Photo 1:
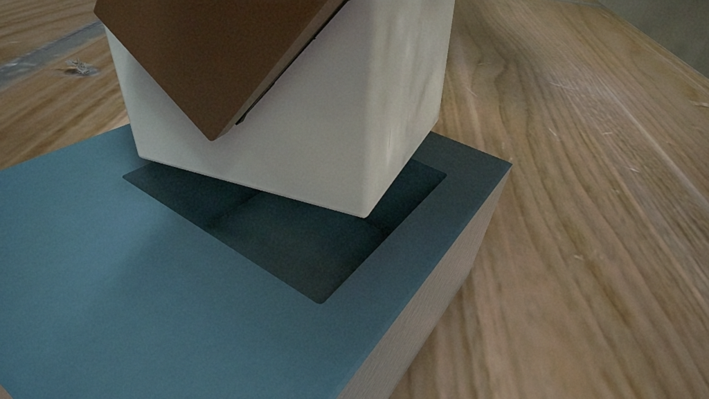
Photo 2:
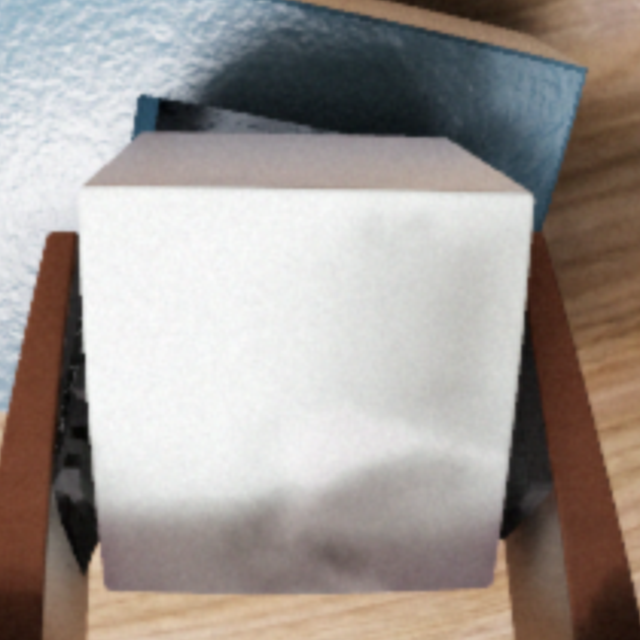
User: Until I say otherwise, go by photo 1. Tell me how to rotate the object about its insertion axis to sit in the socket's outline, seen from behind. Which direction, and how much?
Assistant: Clockwise, 10 degrees
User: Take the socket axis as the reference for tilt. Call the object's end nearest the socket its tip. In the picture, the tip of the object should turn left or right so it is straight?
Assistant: left
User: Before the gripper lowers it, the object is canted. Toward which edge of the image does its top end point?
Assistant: Left
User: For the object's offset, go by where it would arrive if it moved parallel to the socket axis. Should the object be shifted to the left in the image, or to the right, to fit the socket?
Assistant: It should be shifted to the left.
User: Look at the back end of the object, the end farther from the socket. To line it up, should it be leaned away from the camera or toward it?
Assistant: Toward it
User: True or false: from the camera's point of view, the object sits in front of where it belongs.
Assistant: False
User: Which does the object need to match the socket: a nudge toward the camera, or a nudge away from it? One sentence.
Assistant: It needs a nudge toward the camera.
